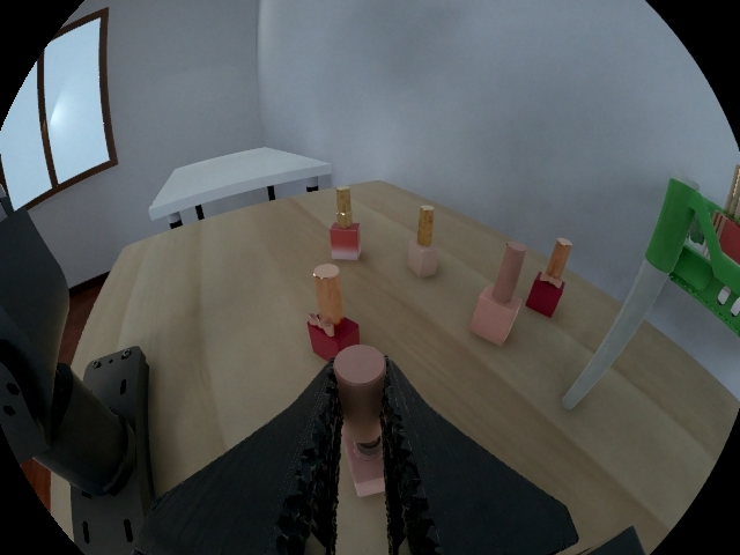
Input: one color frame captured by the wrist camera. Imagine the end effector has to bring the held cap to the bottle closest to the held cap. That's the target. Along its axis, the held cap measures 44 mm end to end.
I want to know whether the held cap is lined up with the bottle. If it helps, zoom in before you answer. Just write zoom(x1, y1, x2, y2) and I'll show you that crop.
zoom(300, 370, 420, 490)
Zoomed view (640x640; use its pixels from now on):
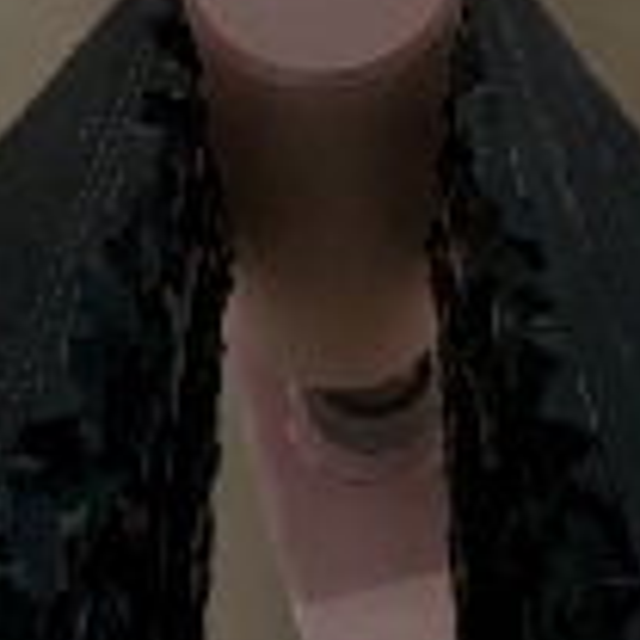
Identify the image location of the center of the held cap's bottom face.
(337, 289)
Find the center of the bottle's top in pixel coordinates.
(371, 364)
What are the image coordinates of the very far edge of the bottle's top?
(368, 308)
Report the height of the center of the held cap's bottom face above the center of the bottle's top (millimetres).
6.0
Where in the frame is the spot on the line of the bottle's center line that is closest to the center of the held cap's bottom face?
(370, 335)
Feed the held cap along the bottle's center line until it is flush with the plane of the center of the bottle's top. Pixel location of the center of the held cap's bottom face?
(339, 319)
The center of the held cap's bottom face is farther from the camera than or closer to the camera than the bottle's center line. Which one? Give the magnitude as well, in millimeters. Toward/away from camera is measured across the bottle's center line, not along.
4.2 mm farther
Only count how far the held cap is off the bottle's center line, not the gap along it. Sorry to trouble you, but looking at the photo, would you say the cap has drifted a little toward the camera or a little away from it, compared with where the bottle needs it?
away
